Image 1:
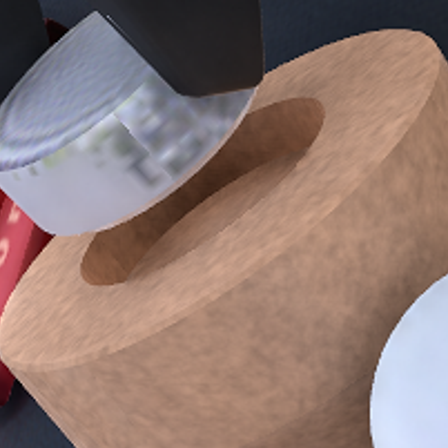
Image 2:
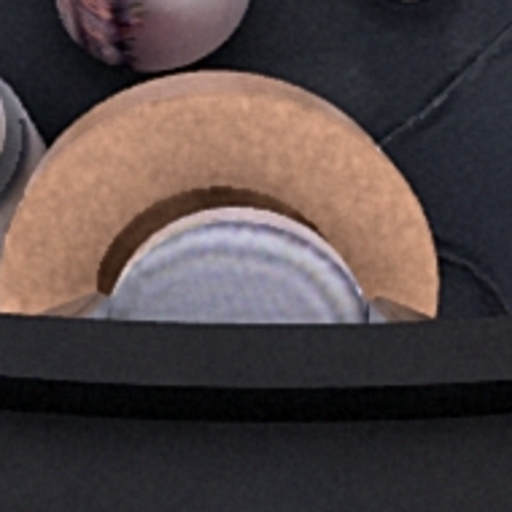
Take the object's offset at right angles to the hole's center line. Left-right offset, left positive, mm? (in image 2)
-2.0 mm
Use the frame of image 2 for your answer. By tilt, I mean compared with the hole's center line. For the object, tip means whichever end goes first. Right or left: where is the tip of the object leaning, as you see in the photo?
right
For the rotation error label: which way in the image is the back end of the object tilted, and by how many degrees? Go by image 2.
Left, 4°
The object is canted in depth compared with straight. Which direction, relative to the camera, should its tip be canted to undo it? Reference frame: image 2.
Toward the camera
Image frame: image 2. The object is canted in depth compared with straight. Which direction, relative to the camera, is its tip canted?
Away from the camera
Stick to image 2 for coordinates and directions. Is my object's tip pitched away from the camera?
Yes.
